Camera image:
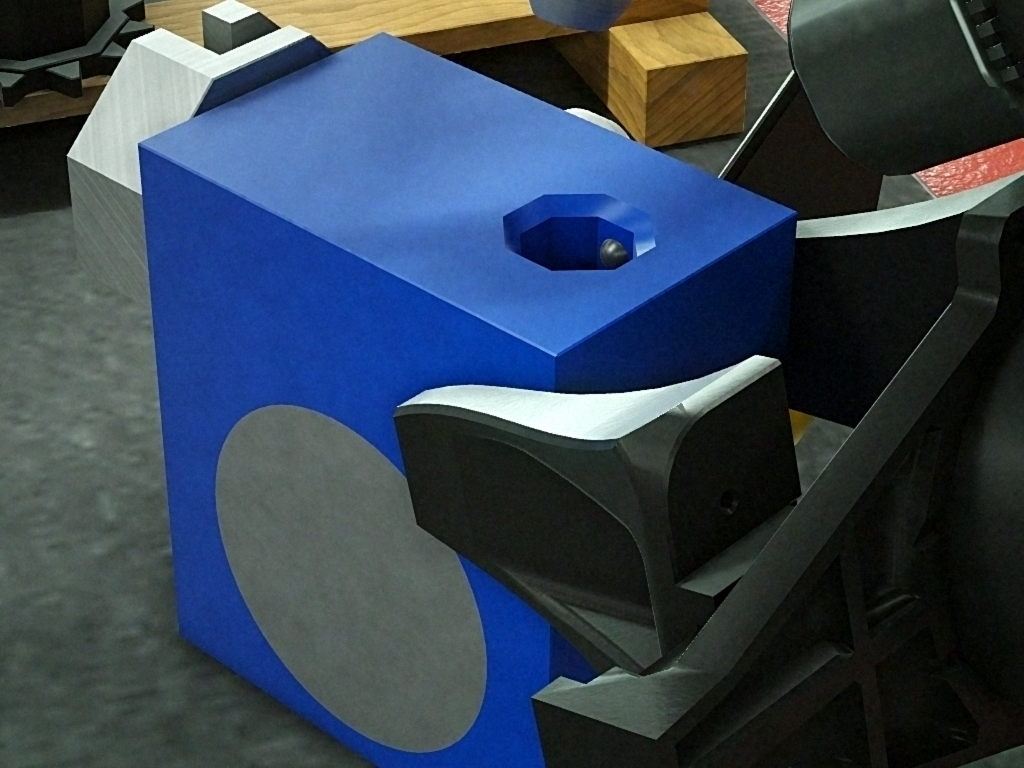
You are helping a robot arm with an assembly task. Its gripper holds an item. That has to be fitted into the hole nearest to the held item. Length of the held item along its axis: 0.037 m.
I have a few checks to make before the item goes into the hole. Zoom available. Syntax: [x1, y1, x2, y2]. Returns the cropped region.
[350, 0, 780, 430]
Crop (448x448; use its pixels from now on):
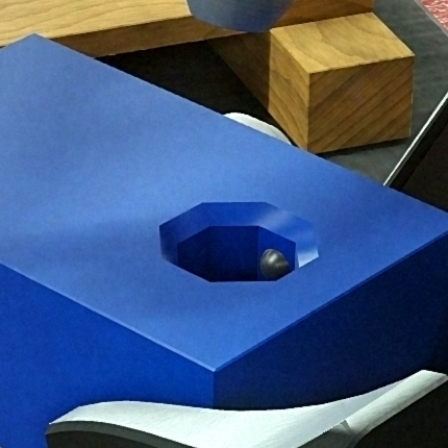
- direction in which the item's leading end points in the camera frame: [-0.19, 0.92, 0.34]
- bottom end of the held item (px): (230, 21)
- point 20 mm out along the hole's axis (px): (241, 115)
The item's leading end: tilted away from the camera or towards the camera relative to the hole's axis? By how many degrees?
14° towards
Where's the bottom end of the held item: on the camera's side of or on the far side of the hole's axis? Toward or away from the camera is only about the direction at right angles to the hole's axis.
far side
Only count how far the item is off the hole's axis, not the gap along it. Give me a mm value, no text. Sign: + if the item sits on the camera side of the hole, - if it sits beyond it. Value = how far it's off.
-2.1
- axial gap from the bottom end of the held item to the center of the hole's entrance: 33.1 mm
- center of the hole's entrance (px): (238, 241)
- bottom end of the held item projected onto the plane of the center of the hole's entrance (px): (227, 234)
